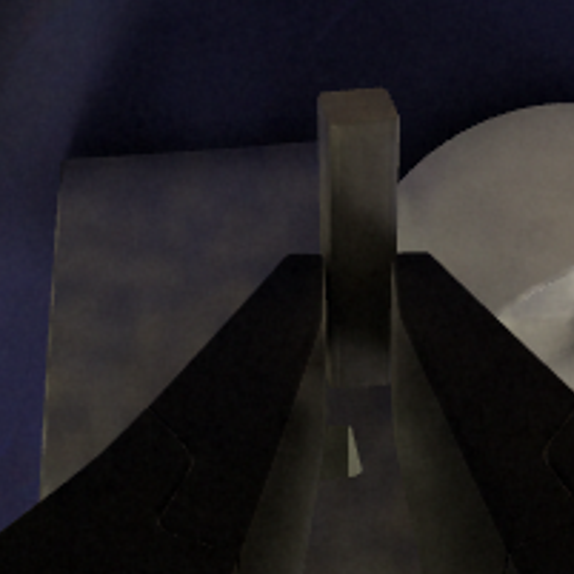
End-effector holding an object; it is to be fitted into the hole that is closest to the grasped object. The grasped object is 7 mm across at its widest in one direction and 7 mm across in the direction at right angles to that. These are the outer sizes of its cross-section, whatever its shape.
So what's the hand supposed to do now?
Swing the object's tail end 4° closer to the camera, pivoting on its leading end. Shift the object 4 mm left. Then push it straight in.
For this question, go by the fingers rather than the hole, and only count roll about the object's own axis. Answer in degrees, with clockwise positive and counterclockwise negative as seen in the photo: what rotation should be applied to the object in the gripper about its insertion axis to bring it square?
+9°
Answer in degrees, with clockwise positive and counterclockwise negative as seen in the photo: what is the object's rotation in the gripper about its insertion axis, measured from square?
-9°
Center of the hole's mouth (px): [319, 453]
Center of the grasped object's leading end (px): [357, 369]
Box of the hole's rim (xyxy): [278, 423, 363, 483]
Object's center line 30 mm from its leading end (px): [358, 130]
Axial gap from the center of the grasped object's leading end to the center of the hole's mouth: 14 mm
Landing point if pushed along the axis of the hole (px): [356, 452]
